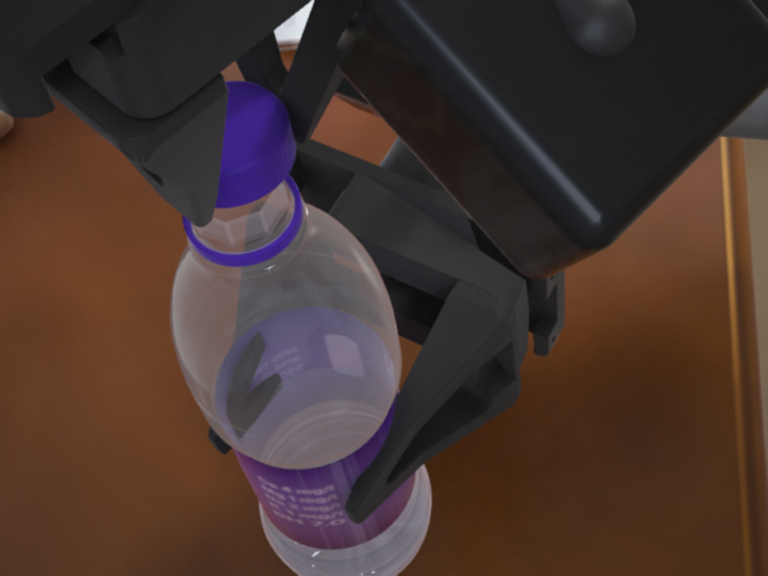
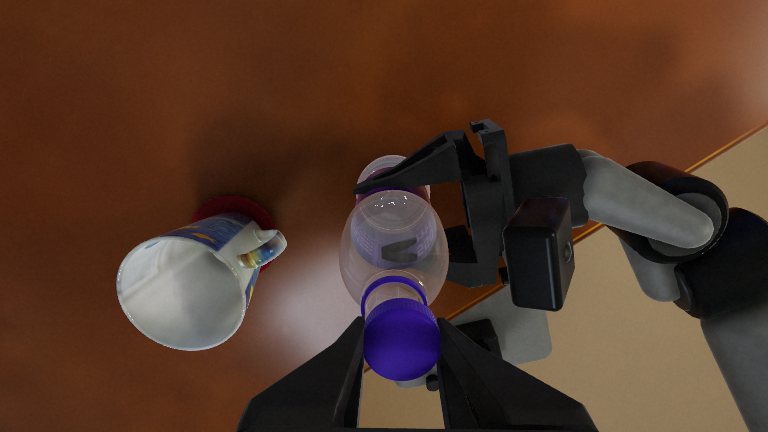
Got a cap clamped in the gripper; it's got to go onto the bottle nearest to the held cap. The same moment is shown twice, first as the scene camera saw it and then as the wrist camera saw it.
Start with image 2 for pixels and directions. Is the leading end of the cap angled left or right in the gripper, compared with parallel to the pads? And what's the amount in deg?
0°
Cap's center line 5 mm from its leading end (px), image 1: (228, 144)
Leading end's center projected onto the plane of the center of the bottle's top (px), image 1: (239, 176)
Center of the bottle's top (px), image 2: (394, 322)
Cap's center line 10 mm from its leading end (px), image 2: (401, 346)
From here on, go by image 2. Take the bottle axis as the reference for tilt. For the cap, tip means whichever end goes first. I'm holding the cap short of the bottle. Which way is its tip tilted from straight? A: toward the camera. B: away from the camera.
B
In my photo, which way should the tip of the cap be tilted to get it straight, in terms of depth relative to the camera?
Toward the camera
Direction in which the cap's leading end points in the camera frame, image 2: [0.00, -0.25, 0.97]
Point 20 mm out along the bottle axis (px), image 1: (212, 128)
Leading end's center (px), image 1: (233, 159)
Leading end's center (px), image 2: (400, 331)
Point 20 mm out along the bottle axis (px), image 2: (394, 353)
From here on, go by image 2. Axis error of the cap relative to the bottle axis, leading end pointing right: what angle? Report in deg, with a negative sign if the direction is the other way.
-1
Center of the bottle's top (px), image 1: (232, 183)
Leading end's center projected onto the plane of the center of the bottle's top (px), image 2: (400, 322)
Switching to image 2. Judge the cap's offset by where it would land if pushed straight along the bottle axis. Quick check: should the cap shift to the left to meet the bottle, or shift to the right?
It should shift to the left.
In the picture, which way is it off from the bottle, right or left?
right
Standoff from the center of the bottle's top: 0.0066 m
